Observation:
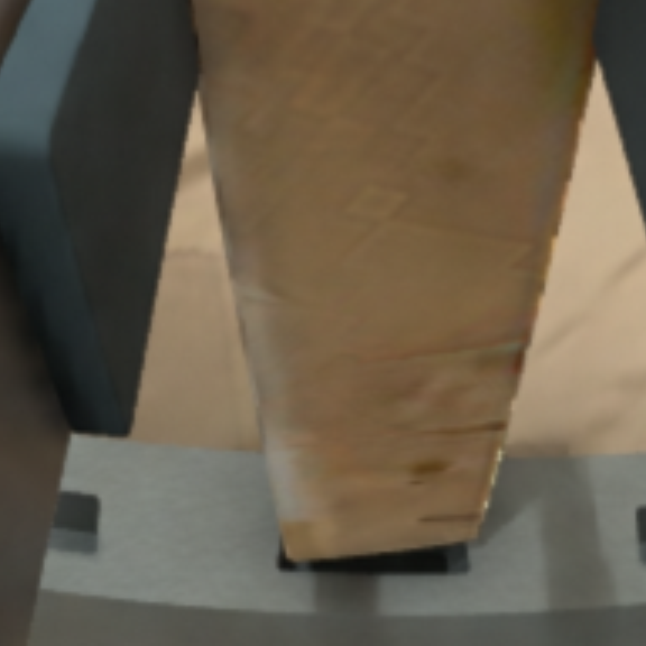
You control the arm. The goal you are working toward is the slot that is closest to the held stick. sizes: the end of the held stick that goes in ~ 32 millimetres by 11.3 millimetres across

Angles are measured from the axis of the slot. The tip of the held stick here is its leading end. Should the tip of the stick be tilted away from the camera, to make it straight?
No
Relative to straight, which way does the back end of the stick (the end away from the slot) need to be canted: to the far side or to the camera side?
Far side
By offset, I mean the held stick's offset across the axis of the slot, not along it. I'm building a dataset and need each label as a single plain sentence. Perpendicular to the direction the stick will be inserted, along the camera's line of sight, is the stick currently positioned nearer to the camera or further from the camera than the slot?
It is positioned further from the camera.
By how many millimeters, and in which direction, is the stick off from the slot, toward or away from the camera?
1.7 mm away from the camera
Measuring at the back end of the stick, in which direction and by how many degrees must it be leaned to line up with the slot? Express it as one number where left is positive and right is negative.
-4°
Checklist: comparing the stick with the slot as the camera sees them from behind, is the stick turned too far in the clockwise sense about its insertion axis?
No
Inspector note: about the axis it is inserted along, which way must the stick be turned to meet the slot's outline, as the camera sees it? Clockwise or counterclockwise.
clockwise
